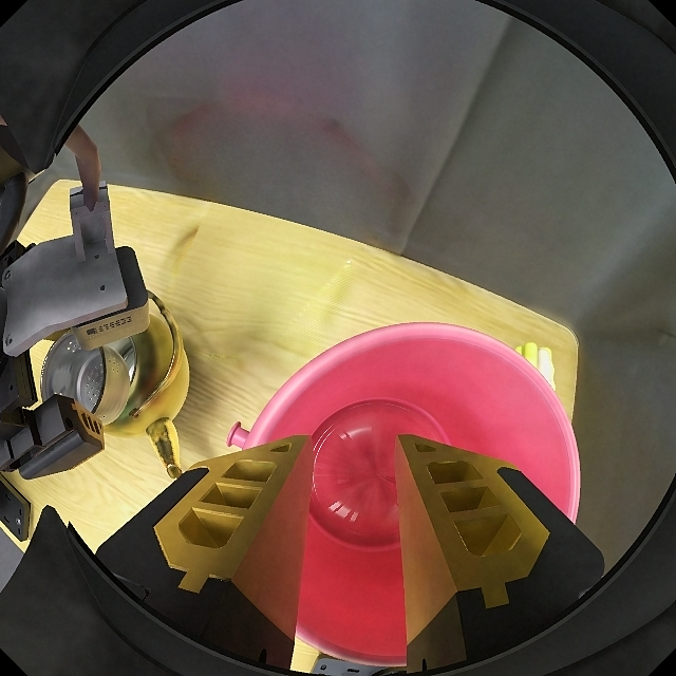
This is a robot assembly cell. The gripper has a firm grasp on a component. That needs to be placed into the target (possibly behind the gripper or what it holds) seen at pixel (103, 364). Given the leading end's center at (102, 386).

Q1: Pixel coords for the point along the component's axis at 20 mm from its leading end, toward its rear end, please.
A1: (88, 382)
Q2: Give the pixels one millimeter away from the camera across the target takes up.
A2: 0.8
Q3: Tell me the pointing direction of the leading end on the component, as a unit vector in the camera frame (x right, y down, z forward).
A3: [-0.05, 0.28, 0.96]
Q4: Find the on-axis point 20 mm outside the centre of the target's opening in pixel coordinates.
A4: (90, 360)
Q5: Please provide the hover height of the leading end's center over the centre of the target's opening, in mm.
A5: 17.2
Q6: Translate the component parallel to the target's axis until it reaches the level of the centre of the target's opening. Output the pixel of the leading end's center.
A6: (114, 389)
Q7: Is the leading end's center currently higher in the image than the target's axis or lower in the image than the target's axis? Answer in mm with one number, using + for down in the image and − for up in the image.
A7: +18.3
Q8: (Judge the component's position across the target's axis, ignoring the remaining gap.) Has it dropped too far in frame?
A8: Yes
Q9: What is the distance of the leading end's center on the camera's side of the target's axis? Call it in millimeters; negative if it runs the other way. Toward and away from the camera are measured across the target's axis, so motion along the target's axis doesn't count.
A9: +19.8
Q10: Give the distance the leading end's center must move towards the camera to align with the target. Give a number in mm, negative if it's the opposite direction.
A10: -19.8
